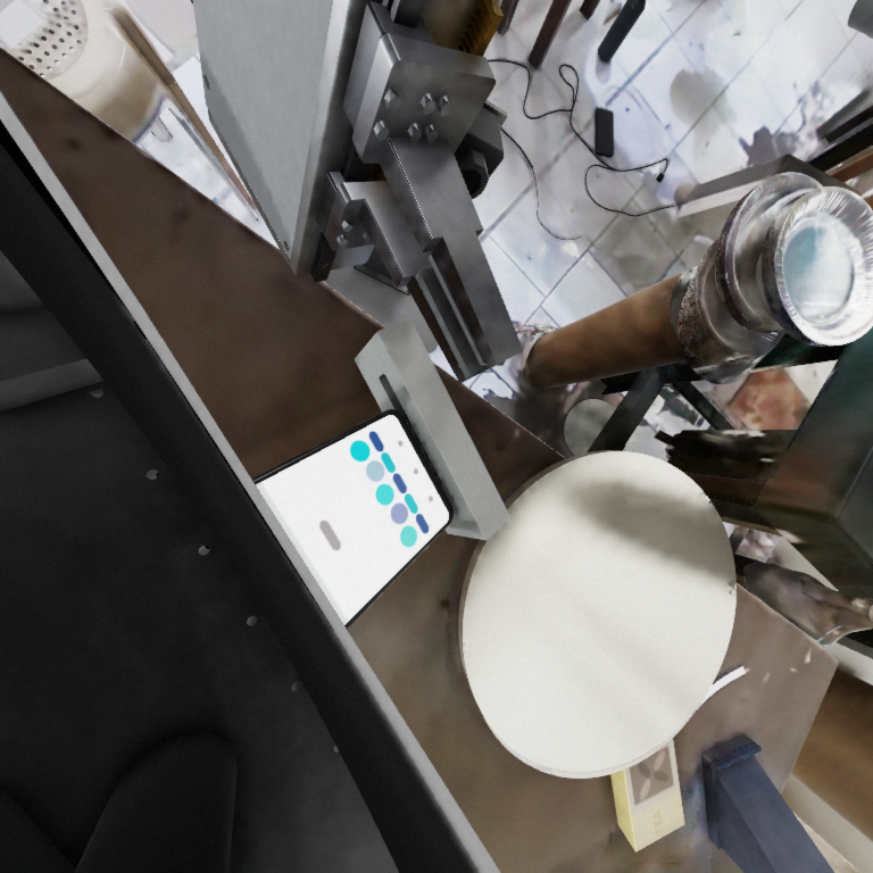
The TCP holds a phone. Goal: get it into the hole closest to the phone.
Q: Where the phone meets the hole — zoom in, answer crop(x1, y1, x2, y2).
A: crop(270, 300, 530, 560)
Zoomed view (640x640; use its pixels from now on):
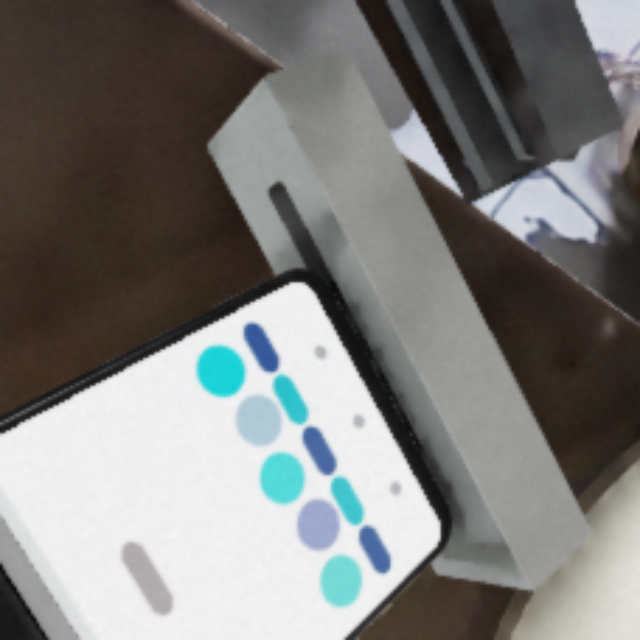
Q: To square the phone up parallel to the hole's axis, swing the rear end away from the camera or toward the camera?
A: Away
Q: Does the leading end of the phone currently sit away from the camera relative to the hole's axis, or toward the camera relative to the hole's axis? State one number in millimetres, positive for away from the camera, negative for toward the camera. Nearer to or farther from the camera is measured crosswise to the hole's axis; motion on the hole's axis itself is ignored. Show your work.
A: Leading end at x=382, y=399, hole at x=348, y=325
Gap along the axis ≈ 3.6 mm
Pushed straight in, it lands at x=393, y=392
Its miss has a component of 3.7 px toward the camera
Scale that way ≈ 1.96 px/mm
Offset = 3.7 / 1.96 = 1.9 mm
Final answer: -1.9
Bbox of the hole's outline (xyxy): [268, 181, 425, 460]
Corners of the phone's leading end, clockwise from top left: x=306, y=280, x=324, y=271, x=457, y=516, x=436, y=518
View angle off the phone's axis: 53°
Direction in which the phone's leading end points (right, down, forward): [0.62, -0.43, 0.66]
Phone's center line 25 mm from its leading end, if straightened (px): x=302, y=452
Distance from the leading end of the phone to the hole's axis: 20.3 mm
